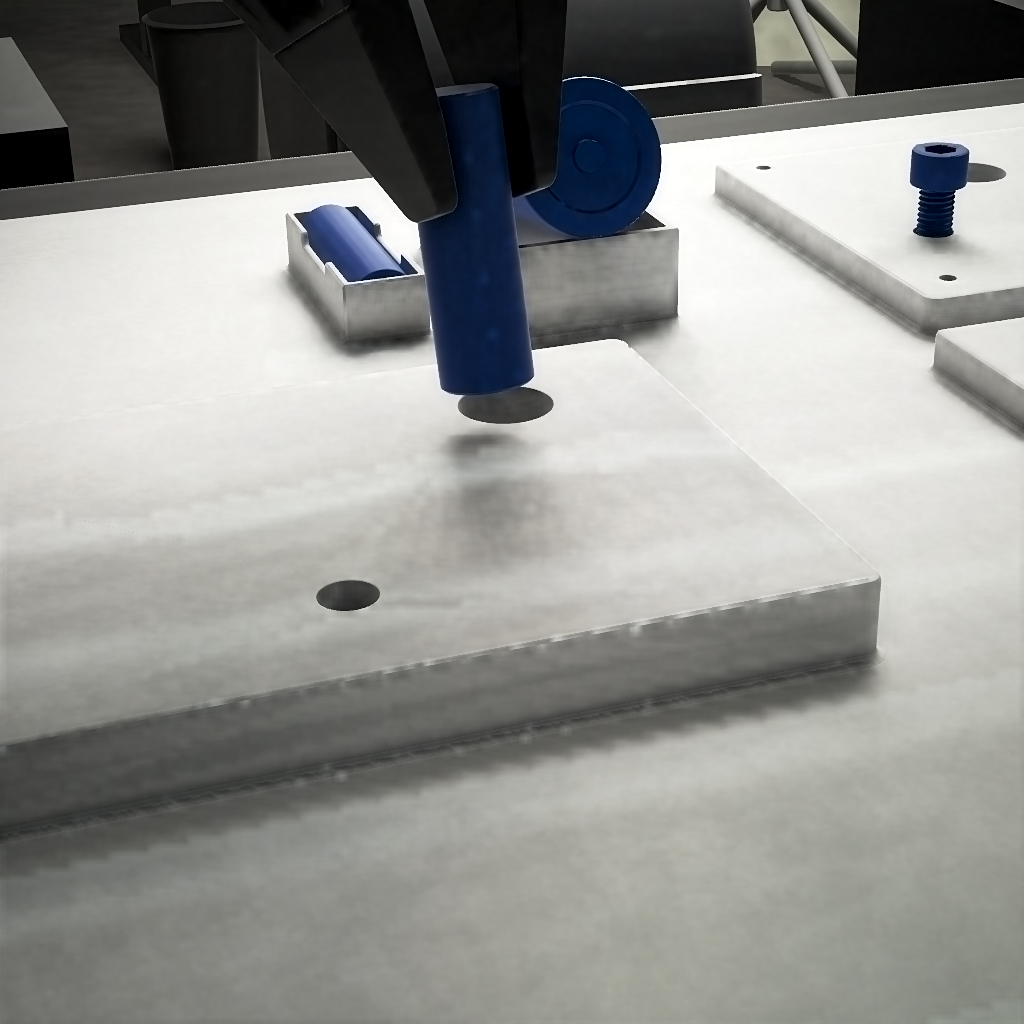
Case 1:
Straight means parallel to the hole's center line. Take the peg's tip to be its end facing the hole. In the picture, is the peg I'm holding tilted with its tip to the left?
No
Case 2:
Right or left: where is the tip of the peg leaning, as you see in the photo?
right
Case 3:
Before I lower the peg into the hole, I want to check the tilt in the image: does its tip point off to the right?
Yes
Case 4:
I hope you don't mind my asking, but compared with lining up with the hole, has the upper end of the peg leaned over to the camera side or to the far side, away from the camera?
Far side
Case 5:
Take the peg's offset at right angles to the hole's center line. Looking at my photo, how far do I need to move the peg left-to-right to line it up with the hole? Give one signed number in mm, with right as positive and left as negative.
+3.0 mm
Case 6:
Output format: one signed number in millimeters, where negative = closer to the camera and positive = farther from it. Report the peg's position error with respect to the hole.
-11.0
